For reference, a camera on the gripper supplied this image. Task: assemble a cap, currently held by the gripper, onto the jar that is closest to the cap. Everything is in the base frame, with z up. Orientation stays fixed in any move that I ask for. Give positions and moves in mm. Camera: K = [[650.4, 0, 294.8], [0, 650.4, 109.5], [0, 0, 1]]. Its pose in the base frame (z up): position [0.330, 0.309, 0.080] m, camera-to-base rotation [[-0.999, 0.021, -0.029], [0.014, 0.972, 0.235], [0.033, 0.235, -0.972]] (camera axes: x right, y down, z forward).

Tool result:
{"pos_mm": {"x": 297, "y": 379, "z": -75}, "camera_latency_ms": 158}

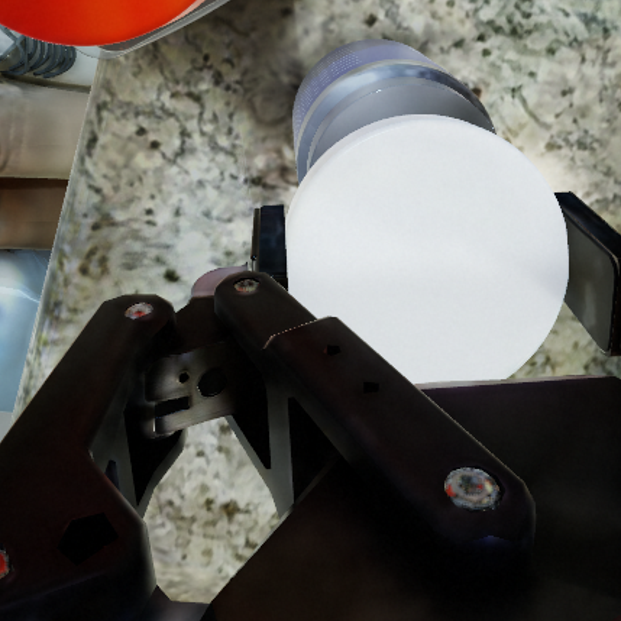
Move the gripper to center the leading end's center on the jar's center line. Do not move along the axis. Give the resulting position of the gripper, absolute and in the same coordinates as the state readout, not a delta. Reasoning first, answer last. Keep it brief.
Now at {"x": 297, "y": 379, "z": -75}
Move by {"x": -5, "y": -5, "z": 0}
x: 297 - 5 = 292
y: 379 - 5 = 374
z: -75 + 0 = -75
So: {"x": 292, "y": 374, "z": -75}
